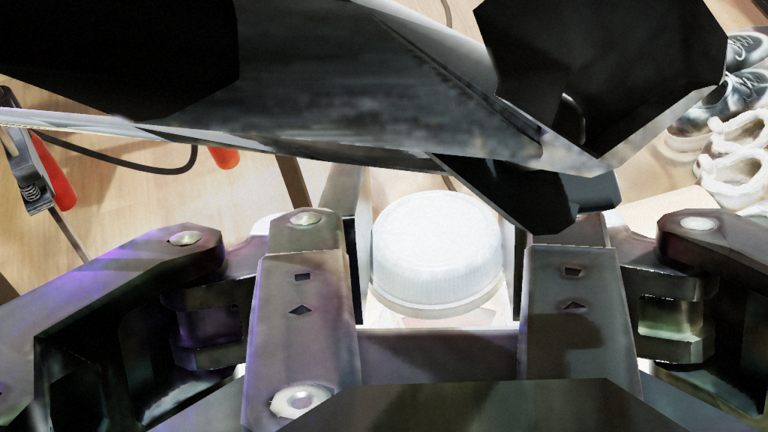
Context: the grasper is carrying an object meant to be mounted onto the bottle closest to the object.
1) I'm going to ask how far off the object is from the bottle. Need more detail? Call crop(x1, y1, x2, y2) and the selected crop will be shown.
crop(330, 180, 550, 400)
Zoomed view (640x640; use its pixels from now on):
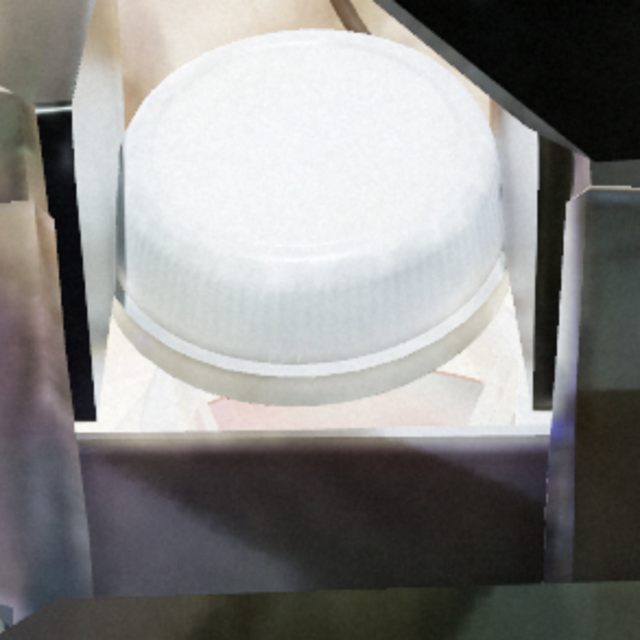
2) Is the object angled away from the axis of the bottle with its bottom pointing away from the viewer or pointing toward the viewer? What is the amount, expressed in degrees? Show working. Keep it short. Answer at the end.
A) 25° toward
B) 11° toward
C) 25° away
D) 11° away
If it were straight, the object would be seen about 34° from end-on
It's seen about 45° from end-on
Its upper end leans 45 - 34 = 11° away from the viewer, so its bottom points toward the viewer
So: B
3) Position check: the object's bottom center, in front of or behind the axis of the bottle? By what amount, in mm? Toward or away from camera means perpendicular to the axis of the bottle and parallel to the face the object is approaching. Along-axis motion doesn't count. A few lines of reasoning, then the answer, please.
Bottom at (307,255), bottle at (341,359)
Gap along the axis ≈ 4.9 mm
Pushed straight on, it lands at (311,292)
Its miss has a component of 69.6 px away from the viewer
Scale that way ≈ 11.61 px/mm
Offset = 69.6 / 11.61 = 6.0 mm
So: 6.0 mm behind
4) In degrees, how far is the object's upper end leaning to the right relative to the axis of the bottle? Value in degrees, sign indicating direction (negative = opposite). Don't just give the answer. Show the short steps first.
Bottom at (307,255)
10 mm back along its center line: (303,155)
If it were straight, that would be at (299,175)
The difference has a component of 5.9 px to the right
At about 14.43 px/mm, that's 5.9 / 14.43 = 0.4 mm
Its upper end leans asin(0.4 / 10) = 2° that way, so its bottom points to the left
So: 2
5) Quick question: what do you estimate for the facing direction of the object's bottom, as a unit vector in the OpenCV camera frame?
[0.07, 0.75, 0.66]
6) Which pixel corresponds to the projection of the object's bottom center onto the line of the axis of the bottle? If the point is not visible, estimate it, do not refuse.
(338,323)
